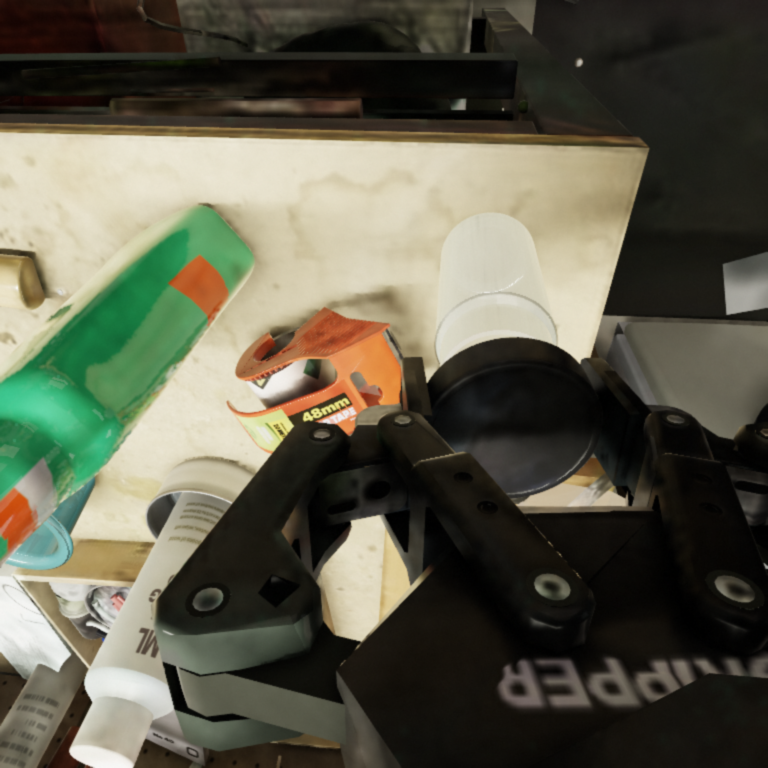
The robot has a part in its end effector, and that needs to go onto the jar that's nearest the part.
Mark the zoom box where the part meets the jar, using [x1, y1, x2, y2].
[320, 190, 650, 520]
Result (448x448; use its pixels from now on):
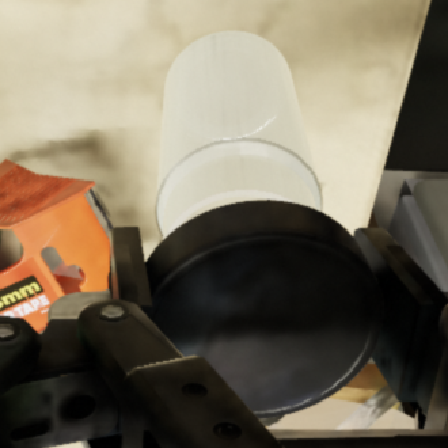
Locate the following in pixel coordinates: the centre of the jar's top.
(241, 257)
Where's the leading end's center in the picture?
(249, 299)
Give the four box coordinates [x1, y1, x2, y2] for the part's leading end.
[134, 199, 368, 384]
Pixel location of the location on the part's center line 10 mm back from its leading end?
(257, 329)
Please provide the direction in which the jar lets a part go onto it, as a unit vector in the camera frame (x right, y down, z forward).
[0.11, -0.61, 0.79]
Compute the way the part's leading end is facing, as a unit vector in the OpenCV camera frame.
[0.01, -0.57, 0.82]
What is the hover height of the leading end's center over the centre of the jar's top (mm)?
28 mm
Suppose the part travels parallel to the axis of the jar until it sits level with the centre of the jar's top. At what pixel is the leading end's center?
(242, 227)
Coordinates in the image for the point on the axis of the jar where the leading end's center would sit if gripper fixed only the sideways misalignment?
(248, 332)
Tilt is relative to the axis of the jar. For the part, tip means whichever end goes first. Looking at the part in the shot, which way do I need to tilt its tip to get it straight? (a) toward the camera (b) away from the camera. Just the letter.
a
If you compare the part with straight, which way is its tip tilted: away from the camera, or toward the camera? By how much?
Away from the camera, 2 degrees
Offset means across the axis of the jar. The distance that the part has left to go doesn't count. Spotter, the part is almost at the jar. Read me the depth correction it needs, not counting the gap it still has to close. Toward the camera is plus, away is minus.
-10 mm
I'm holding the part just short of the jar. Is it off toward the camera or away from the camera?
It's off toward the camera.
